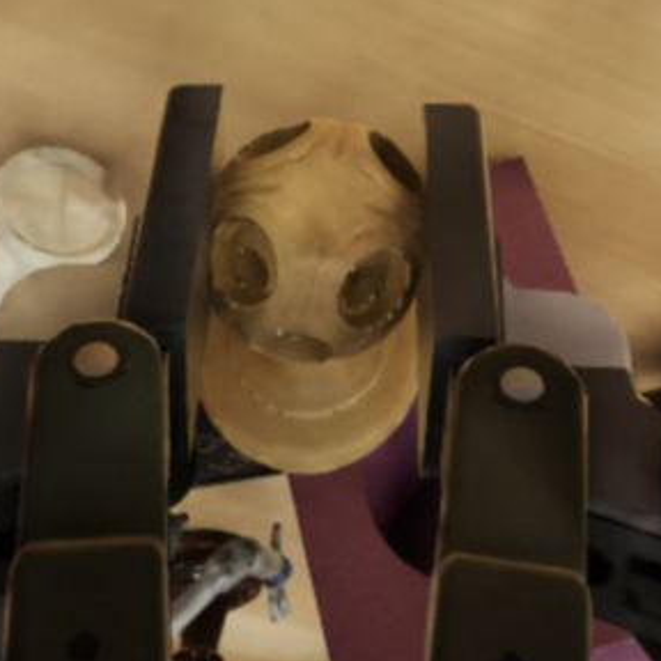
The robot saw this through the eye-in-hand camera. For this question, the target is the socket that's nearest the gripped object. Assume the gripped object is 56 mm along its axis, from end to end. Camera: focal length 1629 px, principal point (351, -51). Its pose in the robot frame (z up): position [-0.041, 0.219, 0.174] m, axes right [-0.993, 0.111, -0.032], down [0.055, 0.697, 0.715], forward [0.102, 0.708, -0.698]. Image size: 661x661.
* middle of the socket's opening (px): (478, 472)
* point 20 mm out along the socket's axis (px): (470, 406)
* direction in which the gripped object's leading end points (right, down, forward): [-0.05, 0.52, 0.85]
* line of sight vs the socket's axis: 26.7 deg
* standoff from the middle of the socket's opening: 36 mm
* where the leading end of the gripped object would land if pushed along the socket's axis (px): (341, 484)

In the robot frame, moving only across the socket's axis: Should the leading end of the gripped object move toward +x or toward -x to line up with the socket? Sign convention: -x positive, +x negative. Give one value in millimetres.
21

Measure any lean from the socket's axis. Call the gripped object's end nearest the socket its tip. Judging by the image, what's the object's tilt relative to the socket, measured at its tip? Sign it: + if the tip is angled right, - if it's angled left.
-6.8°

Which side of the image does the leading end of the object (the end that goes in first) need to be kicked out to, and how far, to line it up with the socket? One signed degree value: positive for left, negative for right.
-6.8°

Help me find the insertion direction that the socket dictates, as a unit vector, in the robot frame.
[0.00, 1.00, 0.00]

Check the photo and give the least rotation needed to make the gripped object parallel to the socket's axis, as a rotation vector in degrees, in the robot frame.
[13, 0, 9]

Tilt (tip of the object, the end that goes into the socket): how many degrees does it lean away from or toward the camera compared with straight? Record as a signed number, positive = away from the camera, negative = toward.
14.3°

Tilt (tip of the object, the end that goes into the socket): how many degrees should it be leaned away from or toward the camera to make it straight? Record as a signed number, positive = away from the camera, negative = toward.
-14.3°

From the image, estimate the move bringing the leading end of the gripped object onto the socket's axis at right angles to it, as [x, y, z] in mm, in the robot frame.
[-20.7, 0.0, -1.3]
